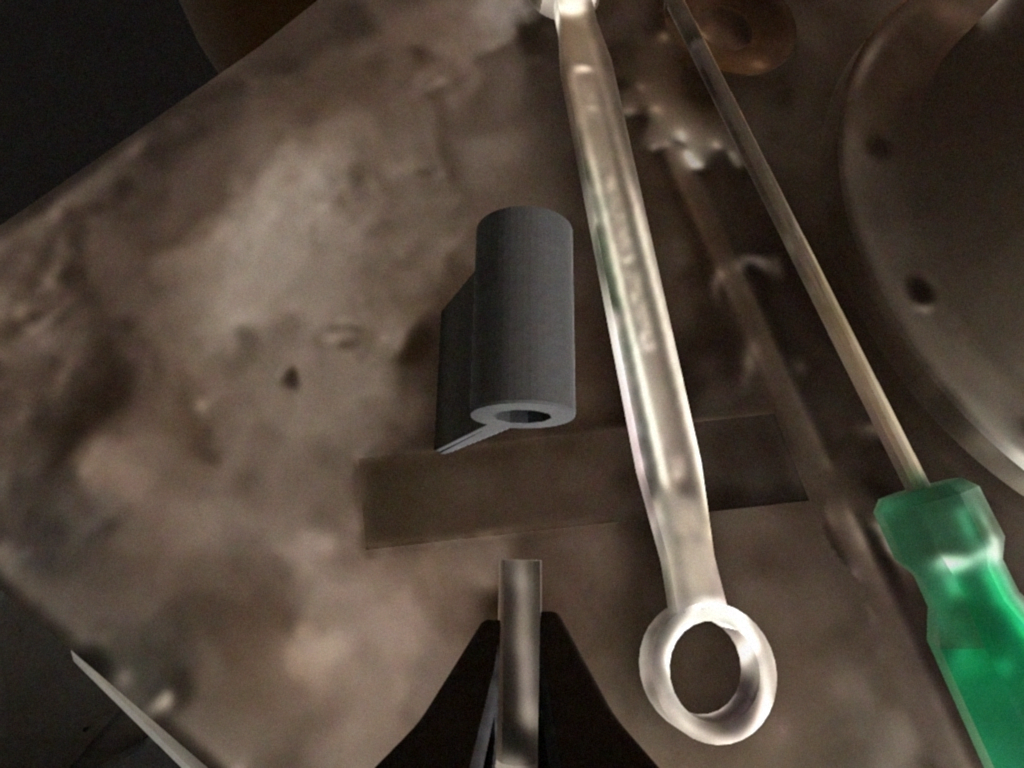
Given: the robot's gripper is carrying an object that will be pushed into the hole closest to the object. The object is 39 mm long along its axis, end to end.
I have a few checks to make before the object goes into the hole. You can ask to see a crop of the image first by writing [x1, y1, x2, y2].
[240, 308, 700, 768]
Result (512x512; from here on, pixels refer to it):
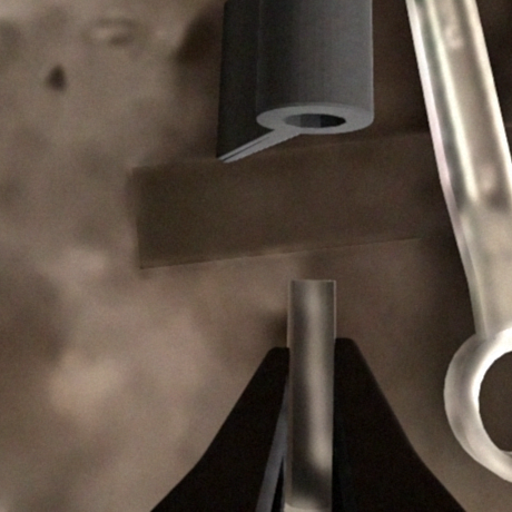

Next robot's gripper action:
Shift the object 2 mm closer to the camera. Then slide it straight in.
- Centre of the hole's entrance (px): (314, 121)
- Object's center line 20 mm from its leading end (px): (311, 410)
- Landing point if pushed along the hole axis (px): (313, 123)
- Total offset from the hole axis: 2 mm
